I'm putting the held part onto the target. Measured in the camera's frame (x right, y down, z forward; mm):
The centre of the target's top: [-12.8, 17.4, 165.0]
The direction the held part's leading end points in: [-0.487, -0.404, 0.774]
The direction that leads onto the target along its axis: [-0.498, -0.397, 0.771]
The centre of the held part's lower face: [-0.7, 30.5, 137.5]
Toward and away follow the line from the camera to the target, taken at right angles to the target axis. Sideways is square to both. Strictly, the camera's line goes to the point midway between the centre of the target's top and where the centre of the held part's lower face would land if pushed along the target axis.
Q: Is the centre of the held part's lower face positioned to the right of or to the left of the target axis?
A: Left

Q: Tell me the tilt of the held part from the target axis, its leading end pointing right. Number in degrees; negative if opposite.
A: 1

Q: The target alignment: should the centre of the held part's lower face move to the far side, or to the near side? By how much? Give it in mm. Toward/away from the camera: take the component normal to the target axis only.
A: Far side, 3.3 mm
